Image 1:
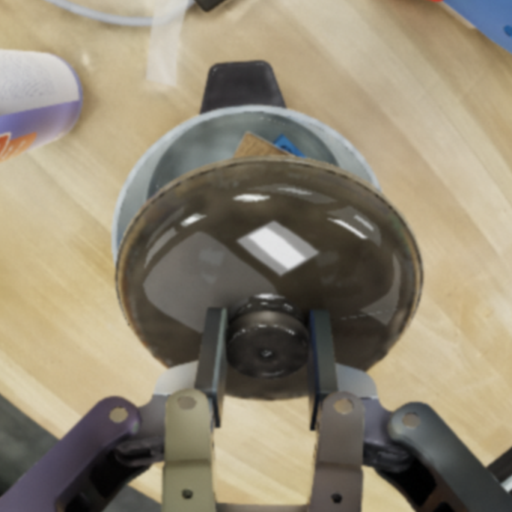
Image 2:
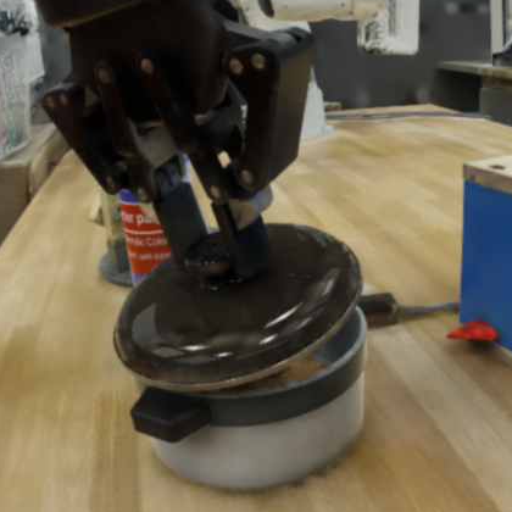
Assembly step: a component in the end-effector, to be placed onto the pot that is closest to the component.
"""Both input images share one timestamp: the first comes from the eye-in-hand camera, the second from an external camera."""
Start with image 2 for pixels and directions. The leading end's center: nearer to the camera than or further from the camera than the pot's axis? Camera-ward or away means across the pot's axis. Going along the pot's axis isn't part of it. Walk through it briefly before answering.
Image 2: leading end at [236, 302], pot at [244, 326]
Image 1: leading end at [269, 296], pot at [251, 249]
Let g be the gap along the axis, d the offset away from image 2's camera, and s the offset to the right in image 2
s ≈ -3.0 mm
In image 2 it looks 12.0 mm out along the axis: 0.89 g + 0.45 d = 12.0
In image 1 it looks 19.9 mm out along the axis: 0.38 g - 0.78 d - 0.5 s = 19.9
Solving: g = 20.4 mm, d = -13.7 mm
=> nearer
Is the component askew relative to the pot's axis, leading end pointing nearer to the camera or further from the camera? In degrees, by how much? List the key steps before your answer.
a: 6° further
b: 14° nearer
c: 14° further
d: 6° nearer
If it were straight, the component would be seen about 65° from end-on
It's seen about 59° from end-on
Its back end leans 65 - 59 = 6° nearer to the camera, so its leading end points further from the camera
=> a
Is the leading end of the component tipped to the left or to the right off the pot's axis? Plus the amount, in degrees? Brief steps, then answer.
Leading end at [236, 302]
30 mm back along its center line: [216, 249]
If it were straight, that would be at [229, 244]
The difference has a component of 13.0 px to the left
At about 2.17 px/mm, that's 13.0 / 2.17 = 6.0 mm
Its back end leans asin(6.0 / 30) = 12° that way, so its leading end points to the right
=> right, 12°
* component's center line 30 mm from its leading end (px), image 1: [268, 351]
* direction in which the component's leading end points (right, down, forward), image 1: [0.06, -0.41, 0.91]
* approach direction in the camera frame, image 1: [-0.02, -0.20, 0.98]
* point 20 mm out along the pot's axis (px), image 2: [240, 291]
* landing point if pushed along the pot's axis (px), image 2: [240, 340]
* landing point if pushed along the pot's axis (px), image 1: [265, 275]
